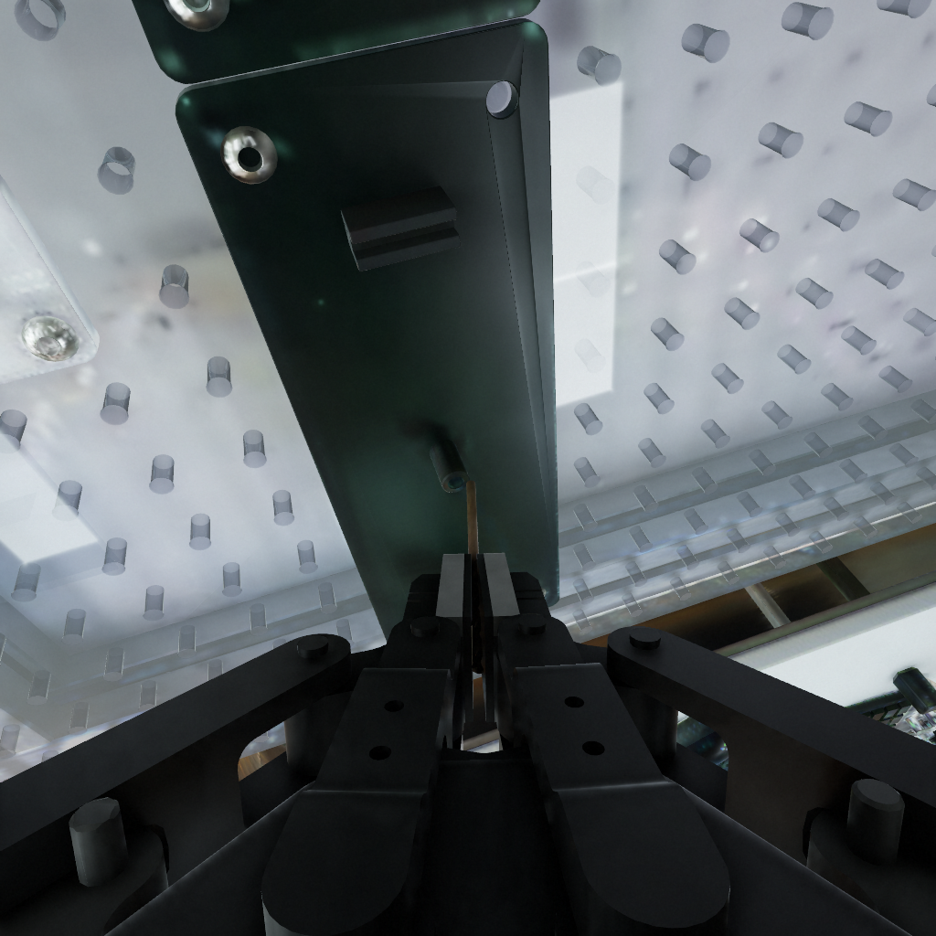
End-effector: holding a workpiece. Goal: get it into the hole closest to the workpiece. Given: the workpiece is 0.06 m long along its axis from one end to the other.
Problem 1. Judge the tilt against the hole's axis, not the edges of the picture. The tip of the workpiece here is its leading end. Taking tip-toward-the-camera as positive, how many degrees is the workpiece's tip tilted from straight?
-9 degrees
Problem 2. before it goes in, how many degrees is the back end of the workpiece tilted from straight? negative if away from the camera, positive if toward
+9°
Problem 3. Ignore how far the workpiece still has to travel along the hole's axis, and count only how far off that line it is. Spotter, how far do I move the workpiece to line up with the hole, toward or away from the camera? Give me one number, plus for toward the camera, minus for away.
+1.6 mm
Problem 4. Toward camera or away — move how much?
1.6 mm toward the camera.
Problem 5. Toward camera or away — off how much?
1.6 mm away from the camera.
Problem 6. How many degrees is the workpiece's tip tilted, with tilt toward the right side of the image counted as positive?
13°
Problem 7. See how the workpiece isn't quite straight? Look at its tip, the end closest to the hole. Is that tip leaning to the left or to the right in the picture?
Right
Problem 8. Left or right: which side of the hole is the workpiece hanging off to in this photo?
right
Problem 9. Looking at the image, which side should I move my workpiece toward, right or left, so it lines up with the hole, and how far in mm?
Left, 3.8 mm
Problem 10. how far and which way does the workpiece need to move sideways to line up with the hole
3.8 mm left
